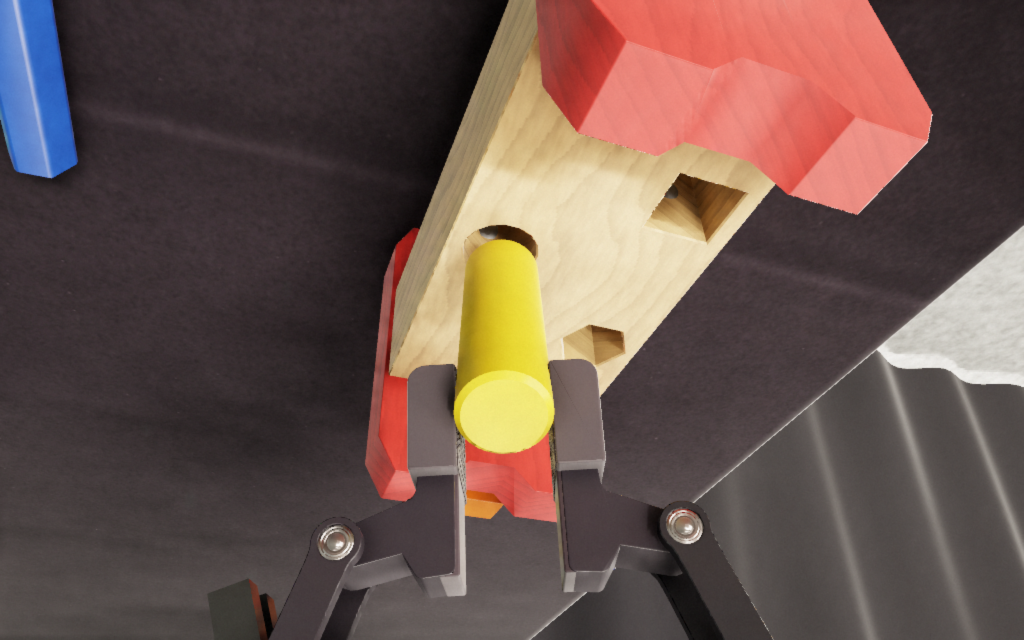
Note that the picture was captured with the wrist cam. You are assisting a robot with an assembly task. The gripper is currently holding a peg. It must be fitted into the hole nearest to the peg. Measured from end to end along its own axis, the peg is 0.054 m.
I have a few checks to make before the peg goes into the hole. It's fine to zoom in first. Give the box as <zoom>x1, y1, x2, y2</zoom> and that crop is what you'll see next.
<zoom>190, 150, 650, 610</zoom>
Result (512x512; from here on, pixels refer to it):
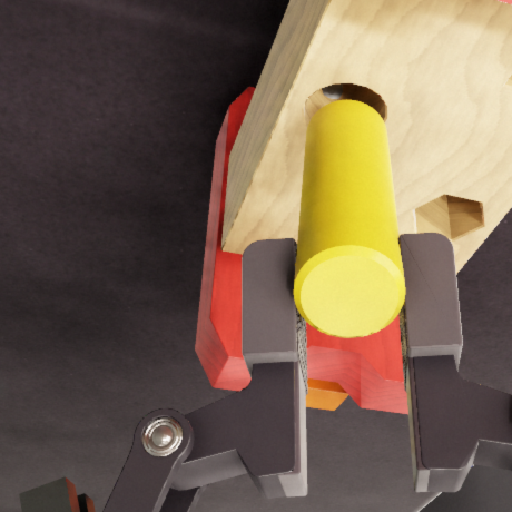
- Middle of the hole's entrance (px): (344, 114)
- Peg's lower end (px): (346, 135)
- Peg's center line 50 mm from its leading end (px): (349, 280)
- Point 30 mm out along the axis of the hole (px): (347, 238)
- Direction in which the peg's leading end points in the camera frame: [-0.02, -0.47, 0.88]
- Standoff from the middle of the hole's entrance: 0.6 cm
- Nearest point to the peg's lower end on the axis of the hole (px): (345, 135)
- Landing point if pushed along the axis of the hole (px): (346, 113)
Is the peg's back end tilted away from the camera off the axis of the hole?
No
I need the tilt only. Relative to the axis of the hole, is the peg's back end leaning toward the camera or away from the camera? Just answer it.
Toward
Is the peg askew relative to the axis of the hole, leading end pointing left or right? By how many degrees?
Right, 0.1 degrees
